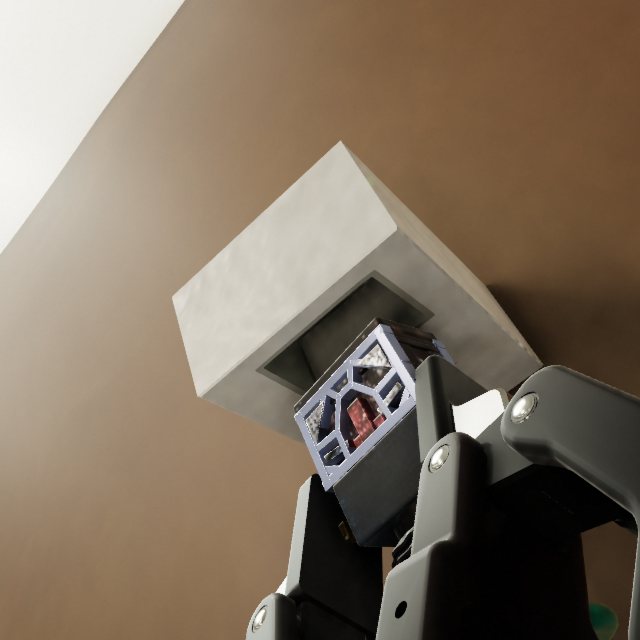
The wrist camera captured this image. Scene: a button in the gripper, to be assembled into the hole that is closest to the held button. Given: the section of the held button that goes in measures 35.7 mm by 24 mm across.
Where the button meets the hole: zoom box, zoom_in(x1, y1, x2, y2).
zoom_in(200, 270, 500, 570)
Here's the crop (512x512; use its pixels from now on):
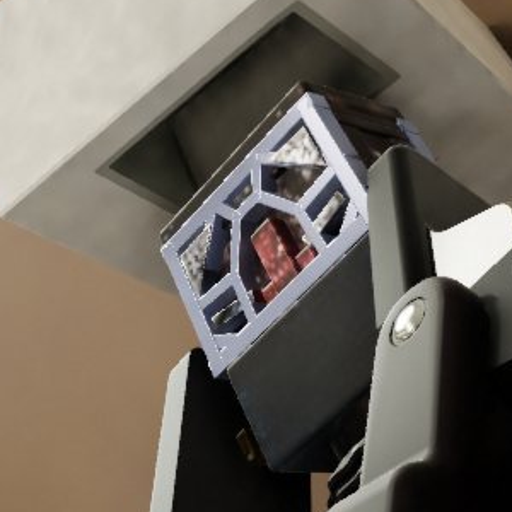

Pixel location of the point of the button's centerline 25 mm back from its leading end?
(352, 304)

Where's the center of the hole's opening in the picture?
(250, 122)

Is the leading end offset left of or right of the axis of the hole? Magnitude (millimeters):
0 mm

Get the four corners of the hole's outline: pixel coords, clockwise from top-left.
(105, 166), (297, 5), (388, 80), (209, 222)

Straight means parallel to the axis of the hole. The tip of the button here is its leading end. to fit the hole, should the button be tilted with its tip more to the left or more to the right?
right

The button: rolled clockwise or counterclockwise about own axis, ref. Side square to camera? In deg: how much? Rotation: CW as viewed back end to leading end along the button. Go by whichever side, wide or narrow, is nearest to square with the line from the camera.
Counterclockwise, 29.2°

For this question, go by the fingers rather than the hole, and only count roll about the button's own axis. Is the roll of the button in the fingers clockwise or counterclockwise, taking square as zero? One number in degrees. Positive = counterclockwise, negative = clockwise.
-0.6

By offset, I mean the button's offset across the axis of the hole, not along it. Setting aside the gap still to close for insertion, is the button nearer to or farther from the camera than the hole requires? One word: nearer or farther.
farther

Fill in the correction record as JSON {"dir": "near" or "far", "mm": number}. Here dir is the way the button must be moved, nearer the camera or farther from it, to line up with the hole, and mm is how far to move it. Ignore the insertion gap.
{"dir": "near", "mm": 8}

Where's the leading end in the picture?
(276, 169)

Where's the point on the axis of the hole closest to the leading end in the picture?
(259, 141)

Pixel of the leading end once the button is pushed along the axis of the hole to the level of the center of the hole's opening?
(266, 151)

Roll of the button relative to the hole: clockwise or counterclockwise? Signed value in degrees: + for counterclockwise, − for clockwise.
10.8

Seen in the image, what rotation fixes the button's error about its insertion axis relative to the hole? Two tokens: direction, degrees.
clockwise 10.8

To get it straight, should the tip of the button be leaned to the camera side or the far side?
Lean it 4.1° to the far side.

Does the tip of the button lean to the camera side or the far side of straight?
It leans to the camera side, by 4.1°.
